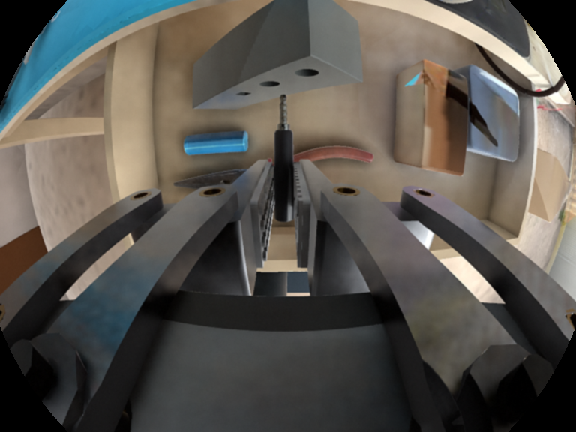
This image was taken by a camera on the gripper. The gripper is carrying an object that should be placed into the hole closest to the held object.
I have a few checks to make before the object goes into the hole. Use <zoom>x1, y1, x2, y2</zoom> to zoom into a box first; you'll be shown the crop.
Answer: <zoom>220, 50, 330, 160</zoom>
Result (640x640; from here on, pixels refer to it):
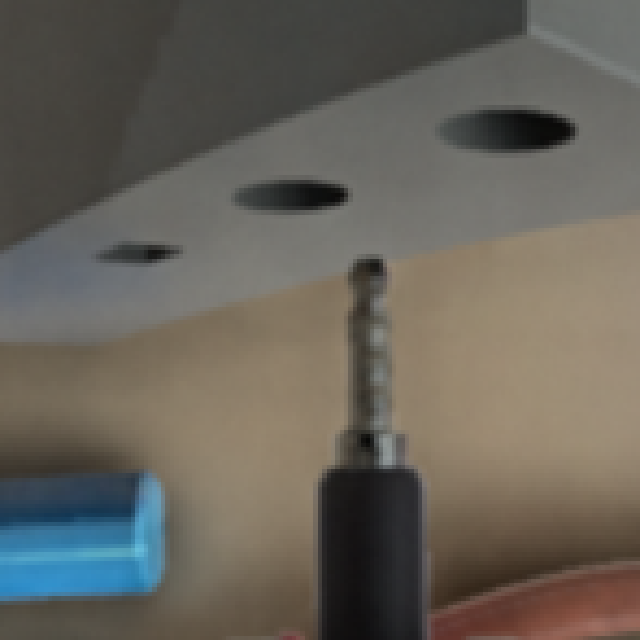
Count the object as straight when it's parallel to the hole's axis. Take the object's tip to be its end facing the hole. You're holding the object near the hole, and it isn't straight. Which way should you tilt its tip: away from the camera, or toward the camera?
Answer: away
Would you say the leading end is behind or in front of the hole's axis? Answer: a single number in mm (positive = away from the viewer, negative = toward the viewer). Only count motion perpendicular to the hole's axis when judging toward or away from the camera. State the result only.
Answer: -1.8
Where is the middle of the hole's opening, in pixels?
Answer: (290, 197)
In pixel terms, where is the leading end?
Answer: (368, 256)
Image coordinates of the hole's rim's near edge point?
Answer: (288, 180)
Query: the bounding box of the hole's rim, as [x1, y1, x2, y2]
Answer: [231, 180, 350, 212]
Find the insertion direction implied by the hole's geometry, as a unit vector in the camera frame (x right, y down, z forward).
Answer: [-0.01, -0.94, -0.33]
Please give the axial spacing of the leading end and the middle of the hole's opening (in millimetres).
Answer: 5.8
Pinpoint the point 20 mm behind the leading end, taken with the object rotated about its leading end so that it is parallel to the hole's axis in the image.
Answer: (372, 502)
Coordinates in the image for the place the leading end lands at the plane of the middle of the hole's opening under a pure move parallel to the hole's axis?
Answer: (368, 189)
